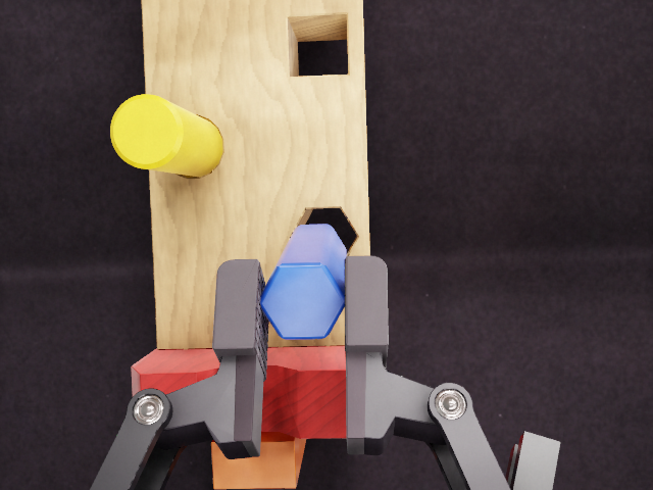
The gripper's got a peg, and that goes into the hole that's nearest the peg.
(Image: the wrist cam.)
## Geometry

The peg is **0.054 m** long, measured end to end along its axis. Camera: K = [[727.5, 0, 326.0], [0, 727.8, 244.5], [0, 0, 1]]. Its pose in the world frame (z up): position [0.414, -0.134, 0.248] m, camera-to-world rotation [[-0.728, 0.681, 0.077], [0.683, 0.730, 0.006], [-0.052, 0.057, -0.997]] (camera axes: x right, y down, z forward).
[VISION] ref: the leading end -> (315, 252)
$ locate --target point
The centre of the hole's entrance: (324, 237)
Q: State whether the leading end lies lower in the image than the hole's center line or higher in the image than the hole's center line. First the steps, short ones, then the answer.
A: Leading end at (315, 252), hole at (324, 237)
Gap along the axis ≈ 2.2 mm
Pushed straight in, it lands at (315, 251)
Its miss has a component of 14.2 px down in the image
Scale that way ≈ 3.79 px/mm
Offset = 14.2 / 3.79 = 3.7 mm
So: lower
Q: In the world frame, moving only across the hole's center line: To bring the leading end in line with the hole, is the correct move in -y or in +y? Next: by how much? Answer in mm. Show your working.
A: Move right ≈ 2.4 mm, along [-0.73, 0.68, 0.00]
Move down in the image ≈ -3.7 mm, along [0.68, 0.73, 0.00]
y: 2.4 × 0.68 + -3.7 × 0.73 = -1.1 mm
So: -y, 1.1 mm
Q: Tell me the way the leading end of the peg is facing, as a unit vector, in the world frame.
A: [-0.06, -0.09, -0.99]
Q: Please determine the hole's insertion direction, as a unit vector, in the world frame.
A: [0.00, 0.00, -1.00]
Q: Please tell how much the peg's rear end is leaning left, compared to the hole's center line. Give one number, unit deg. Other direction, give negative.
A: -1
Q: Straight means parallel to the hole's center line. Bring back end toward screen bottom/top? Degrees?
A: Toward screen top, 6°
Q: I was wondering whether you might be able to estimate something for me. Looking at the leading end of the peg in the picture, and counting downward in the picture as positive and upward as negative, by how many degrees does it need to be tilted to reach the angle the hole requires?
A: +6°
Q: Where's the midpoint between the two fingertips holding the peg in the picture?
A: (304, 282)
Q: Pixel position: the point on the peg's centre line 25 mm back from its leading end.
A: (310, 271)
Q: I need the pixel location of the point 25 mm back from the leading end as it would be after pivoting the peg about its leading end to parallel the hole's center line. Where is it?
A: (307, 259)
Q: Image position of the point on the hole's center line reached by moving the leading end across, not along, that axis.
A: (324, 237)
